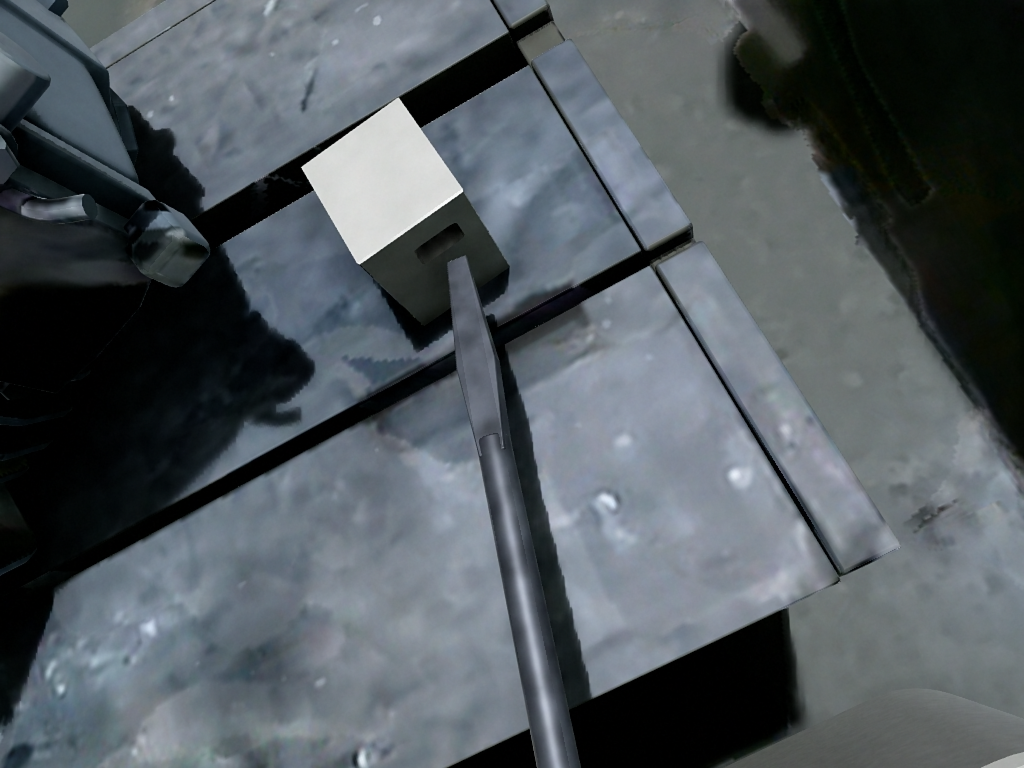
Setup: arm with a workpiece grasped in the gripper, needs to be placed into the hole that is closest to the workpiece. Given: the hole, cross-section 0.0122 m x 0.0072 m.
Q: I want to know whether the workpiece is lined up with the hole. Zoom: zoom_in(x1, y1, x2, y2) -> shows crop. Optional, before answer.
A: zoom_in(410, 200, 590, 380)
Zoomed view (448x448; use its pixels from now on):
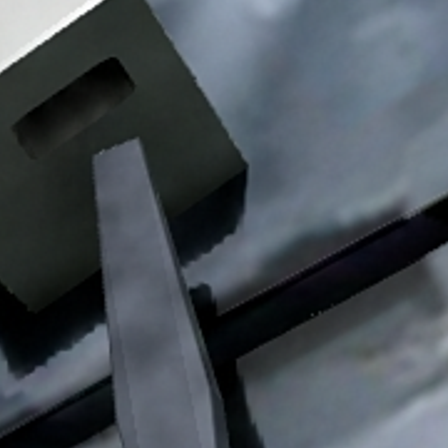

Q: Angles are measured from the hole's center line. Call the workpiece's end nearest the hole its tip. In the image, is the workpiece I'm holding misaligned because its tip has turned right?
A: Yes

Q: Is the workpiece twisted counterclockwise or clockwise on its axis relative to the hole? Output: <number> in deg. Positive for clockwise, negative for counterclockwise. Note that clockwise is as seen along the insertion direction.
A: -0.8

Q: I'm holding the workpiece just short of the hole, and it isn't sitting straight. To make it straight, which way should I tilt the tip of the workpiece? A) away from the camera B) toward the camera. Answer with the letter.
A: B

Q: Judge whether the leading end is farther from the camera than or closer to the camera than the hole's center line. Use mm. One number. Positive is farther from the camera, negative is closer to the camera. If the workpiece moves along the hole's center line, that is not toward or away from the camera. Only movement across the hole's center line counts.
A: 3.1

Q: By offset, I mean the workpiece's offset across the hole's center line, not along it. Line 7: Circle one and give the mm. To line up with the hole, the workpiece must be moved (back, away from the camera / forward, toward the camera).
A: Forward, toward the camera, 3.1 mm

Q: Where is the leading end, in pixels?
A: (116, 147)

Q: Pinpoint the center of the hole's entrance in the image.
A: (73, 109)

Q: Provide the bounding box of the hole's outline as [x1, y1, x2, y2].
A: [4, 52, 139, 163]

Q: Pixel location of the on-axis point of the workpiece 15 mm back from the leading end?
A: (141, 274)

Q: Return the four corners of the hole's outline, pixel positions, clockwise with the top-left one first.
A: (4, 128), (113, 52), (139, 90), (34, 163)

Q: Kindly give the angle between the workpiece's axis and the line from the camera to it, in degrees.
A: 49.5

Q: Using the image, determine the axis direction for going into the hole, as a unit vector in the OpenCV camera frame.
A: [-0.50, -0.77, 0.39]

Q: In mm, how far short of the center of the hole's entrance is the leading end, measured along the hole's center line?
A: 4.2 mm

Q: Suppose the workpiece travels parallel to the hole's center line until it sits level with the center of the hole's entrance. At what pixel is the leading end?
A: (95, 116)
